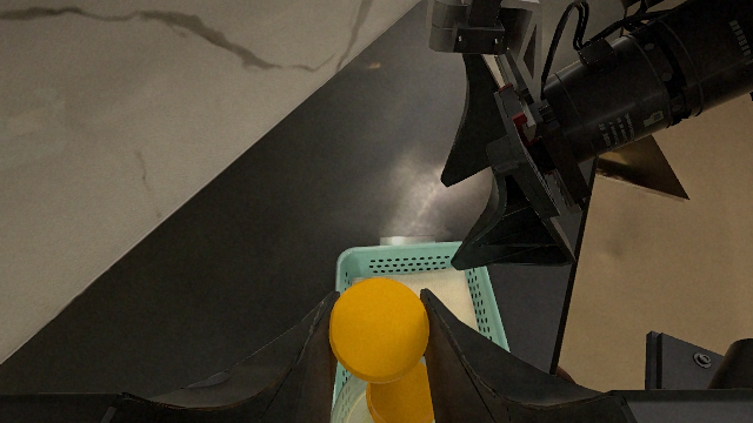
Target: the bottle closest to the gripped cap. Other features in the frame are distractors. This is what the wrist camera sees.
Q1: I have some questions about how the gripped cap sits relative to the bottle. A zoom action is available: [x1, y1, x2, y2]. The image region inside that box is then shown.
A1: [280, 183, 520, 423]
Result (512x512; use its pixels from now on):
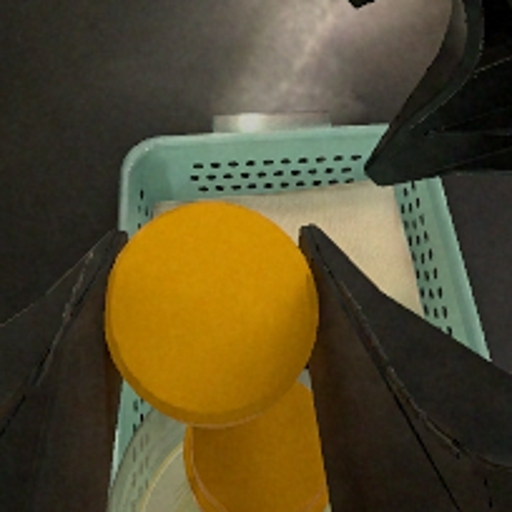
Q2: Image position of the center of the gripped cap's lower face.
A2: [212, 320]
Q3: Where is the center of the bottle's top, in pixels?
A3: [261, 439]
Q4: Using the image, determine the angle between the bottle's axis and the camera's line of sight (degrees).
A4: 14
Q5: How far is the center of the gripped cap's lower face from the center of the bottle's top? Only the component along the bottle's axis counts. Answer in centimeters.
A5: Can't tell exactly from nearly end-on: roughly 2.5 to 4.2 cm. A side view would settle it.
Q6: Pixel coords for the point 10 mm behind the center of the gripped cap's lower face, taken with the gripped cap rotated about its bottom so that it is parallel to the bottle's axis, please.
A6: [210, 295]
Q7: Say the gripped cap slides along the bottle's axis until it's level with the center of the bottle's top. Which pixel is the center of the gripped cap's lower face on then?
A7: [218, 384]
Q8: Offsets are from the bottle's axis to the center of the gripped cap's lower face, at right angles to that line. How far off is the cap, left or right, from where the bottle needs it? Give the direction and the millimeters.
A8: 8 mm left
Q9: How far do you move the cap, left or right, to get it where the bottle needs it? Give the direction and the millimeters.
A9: 8 mm right
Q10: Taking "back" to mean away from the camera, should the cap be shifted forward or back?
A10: forward
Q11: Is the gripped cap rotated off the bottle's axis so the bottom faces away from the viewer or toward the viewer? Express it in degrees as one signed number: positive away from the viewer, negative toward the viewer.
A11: 13
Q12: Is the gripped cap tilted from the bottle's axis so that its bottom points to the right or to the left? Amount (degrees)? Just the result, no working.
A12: 0 degrees
